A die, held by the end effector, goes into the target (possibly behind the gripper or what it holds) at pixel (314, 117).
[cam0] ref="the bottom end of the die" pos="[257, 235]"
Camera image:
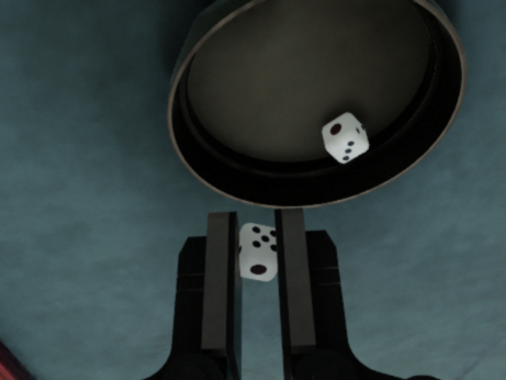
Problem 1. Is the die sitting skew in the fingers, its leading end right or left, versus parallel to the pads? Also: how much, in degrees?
0°
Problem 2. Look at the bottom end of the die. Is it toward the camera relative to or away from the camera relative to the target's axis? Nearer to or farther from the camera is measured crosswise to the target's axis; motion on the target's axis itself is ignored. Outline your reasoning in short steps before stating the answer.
Leading end at [257, 235], target at [314, 117]
Gap along the axis ≈ 34.3 mm
Pushed straight in, it lands at [246, 139]
Its miss has a component of 9.1 px away from the camera
Scale that way ≈ 2.53 px/mm
Offset = 9.1 / 2.53 = 3.6 mm
So: away
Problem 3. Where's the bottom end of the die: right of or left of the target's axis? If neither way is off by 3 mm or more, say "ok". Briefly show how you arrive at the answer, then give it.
Leading end at [257, 235], target at [314, 117]
Gap along the axis ≈ 34.3 mm
Pushed straight in, it lands at [246, 139]
Its miss has a component of 70.7 px left
Scale that way ≈ 3.54 px/mm
Offset = 70.7 / 3.54 = 20.0 mm
So: left
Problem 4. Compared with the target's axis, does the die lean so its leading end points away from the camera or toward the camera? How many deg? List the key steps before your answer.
If it were straight, the die would be seen about 55° from end-on
It's seen about 49° from end-on
Its rear end leans 55 - 49 = 6° toward the camera, so its leading end points away from the camera
So: away, 6°
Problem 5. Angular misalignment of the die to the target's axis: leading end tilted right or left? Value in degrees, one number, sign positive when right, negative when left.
4
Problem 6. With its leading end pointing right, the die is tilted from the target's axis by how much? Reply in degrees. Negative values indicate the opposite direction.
4
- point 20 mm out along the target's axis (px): [325, 171]
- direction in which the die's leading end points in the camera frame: [0.02, -0.79, 0.62]
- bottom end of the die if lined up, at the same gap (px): [334, 214]
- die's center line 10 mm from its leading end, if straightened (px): [261, 268]
